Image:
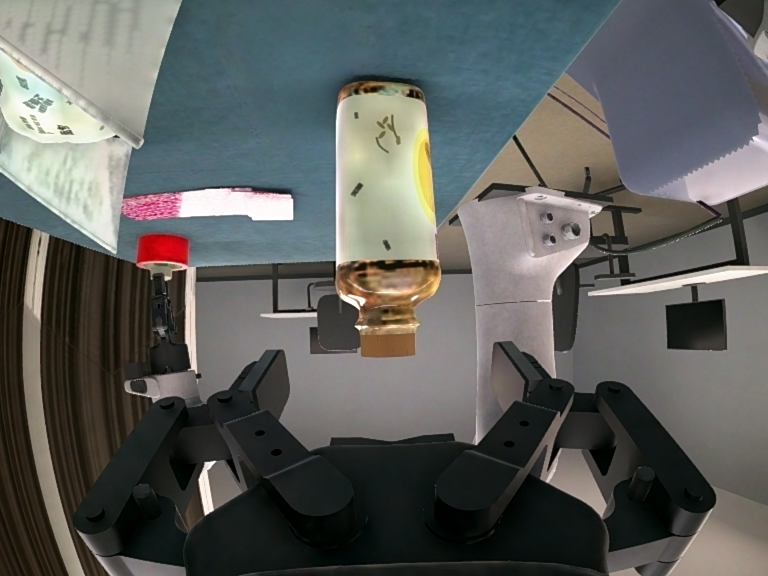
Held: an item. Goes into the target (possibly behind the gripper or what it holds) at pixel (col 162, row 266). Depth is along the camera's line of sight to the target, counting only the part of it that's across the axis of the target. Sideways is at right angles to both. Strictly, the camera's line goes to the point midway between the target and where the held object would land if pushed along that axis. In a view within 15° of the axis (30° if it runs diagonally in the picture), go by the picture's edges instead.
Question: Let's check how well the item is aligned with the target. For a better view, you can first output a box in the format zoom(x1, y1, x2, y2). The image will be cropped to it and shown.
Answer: zoom(90, 200, 190, 300)
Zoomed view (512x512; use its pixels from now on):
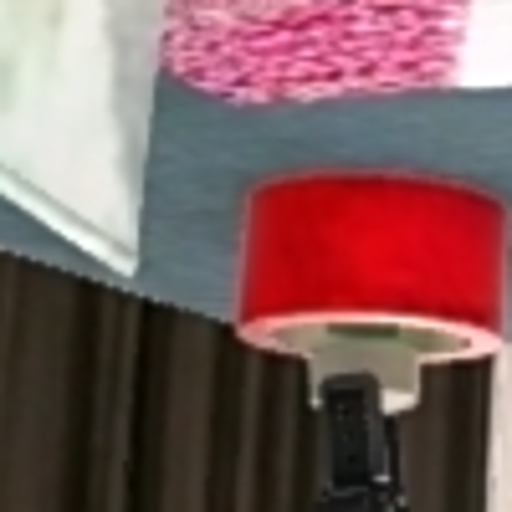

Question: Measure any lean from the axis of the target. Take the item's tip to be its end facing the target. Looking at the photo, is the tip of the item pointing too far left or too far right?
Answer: It's pointing too far left.

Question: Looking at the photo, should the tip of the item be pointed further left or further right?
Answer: It should be pointed further right.

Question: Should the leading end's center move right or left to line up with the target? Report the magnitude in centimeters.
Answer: right, 0.2 cm

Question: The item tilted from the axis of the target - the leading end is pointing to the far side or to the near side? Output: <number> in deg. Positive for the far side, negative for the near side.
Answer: 5

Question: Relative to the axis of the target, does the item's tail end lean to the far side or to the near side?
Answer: near side

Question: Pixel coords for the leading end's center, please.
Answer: (363, 354)

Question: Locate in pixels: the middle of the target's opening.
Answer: (369, 340)

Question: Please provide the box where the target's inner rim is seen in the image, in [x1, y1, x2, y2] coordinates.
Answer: [269, 321, 470, 356]

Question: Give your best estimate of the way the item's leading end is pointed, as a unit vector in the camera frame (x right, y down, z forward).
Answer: [-0.16, -0.98, 0.13]

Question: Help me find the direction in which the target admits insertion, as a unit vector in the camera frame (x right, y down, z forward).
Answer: [-0.04, -0.99, 0.10]

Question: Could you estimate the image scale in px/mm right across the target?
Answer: 2.7

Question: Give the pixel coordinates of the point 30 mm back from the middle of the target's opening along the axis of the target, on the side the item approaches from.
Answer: (366, 424)

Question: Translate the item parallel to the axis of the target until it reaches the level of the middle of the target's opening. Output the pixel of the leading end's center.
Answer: (364, 340)
